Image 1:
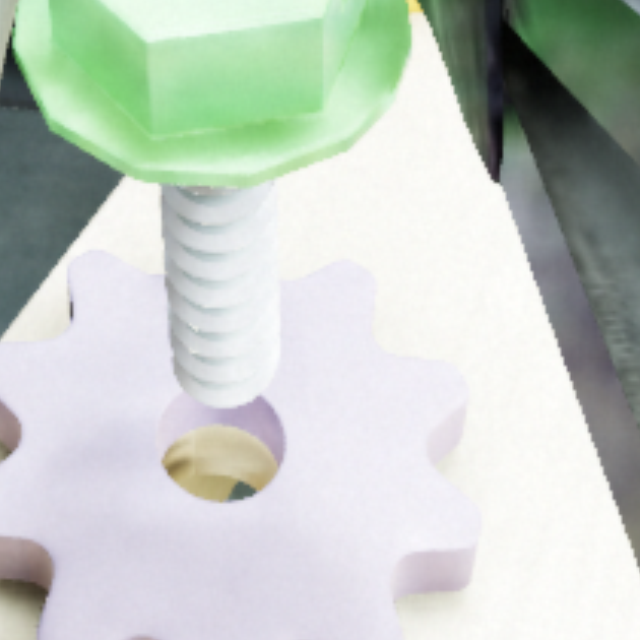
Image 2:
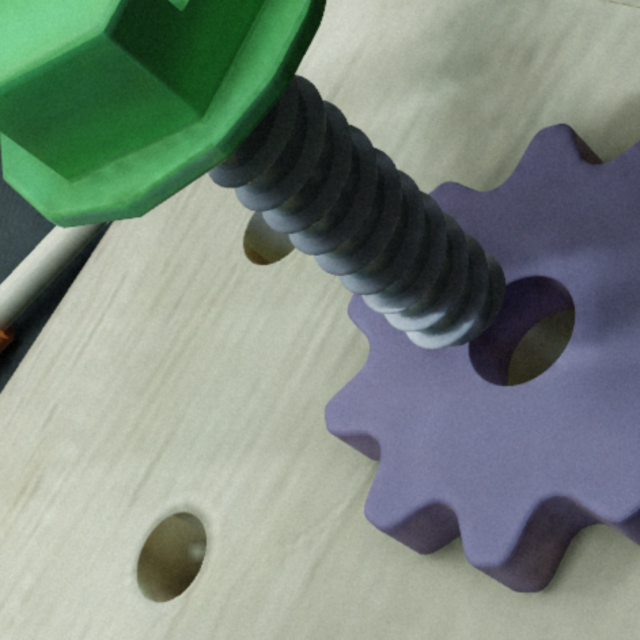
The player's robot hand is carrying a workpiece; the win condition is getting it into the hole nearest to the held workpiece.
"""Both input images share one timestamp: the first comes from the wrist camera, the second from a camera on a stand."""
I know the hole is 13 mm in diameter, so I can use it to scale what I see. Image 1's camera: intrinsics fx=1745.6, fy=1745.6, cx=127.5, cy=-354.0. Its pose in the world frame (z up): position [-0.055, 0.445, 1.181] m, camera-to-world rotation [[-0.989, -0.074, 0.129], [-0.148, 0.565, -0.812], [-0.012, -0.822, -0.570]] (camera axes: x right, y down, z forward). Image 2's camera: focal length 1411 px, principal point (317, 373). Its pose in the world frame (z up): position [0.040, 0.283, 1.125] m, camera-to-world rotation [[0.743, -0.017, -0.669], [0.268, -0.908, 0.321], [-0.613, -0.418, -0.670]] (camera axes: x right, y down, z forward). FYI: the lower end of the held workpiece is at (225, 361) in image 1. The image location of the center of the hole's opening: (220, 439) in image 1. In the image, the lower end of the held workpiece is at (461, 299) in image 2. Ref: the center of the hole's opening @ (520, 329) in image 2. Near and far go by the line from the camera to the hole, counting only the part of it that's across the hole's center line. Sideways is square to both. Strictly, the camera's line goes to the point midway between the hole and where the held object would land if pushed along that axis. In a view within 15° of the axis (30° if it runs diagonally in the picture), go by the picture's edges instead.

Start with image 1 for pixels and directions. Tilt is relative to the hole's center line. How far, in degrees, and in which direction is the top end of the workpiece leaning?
2° to the left

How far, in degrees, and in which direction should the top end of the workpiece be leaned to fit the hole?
2° to the right

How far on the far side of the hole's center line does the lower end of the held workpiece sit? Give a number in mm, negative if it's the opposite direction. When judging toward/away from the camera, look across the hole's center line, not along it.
1.8

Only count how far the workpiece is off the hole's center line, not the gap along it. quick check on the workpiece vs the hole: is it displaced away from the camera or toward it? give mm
away from the camera, 1.8 mm

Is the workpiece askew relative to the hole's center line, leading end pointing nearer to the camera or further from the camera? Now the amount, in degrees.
0 degrees

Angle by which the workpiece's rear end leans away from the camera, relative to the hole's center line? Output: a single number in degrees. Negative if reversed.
0
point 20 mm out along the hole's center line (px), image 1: (224, 323)
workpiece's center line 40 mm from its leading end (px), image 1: (214, 90)
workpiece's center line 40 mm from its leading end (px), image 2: (217, 83)
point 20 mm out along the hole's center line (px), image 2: (416, 241)
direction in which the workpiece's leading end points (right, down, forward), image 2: [0.58, 0.41, 0.70]
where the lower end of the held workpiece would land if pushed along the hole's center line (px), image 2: (516, 344)
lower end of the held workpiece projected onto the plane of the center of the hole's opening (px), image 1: (223, 423)
